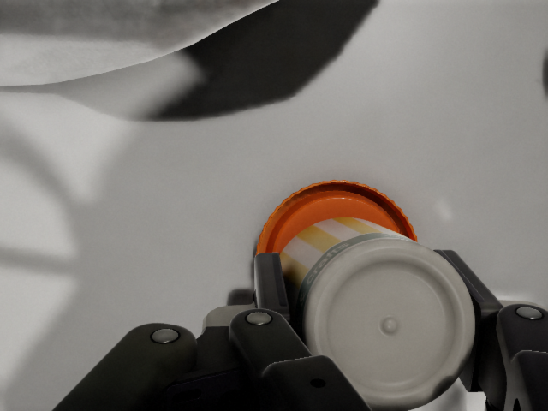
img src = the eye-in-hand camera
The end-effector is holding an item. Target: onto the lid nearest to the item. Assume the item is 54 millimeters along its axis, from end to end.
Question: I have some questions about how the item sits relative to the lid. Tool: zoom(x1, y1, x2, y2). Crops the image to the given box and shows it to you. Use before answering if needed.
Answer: zoom(170, 71, 510, 411)
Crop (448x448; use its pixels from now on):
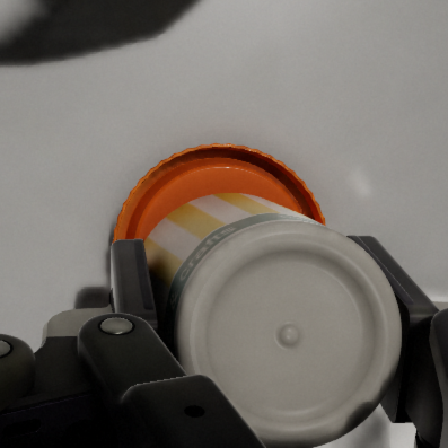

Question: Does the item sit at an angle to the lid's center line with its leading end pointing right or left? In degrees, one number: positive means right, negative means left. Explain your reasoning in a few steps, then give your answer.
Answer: Leading end at (230, 294)
50 mm back along its center line: (286, 332)
If it were straight, that would be at (280, 328)
The difference has a component of 5.3 px right
At about 5.92 px/mm, that's 5.3 / 5.92 = 0.9 mm
Its tail end leans asin(0.9 / 50) = 1° that way, so its leading end points left
=> -1

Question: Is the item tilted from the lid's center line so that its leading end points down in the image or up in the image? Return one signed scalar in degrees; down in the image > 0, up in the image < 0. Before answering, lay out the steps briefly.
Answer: Leading end at (230, 294)
50 mm back along its center line: (286, 332)
If it were straight, that would be at (280, 328)
The difference has a component of 4.6 px down in the image
At about 6.02 px/mm, that's 4.6 / 6.02 = 0.8 mm
Its tail end leans asin(0.8 / 50) = 1° that way, so its leading end points up in the image
=> -1

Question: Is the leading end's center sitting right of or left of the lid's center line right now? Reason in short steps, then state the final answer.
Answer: Leading end at (230, 294), lid at (222, 253)
Gap along the axis ≈ 4.7 mm
Pushed straight on, it lands at (227, 292)
Its miss has a component of 4.2 px right
Scale that way ≈ 4.26 px/mm
Offset = 4.2 / 4.26 = 1.0 mm
=> right

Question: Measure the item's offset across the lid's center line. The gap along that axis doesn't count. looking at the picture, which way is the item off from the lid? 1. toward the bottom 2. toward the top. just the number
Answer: 1
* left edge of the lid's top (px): (132, 253)
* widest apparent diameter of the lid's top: 182 px
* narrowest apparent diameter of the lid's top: 176 px
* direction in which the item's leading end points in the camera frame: [-0.07, 0.01, 1.00]
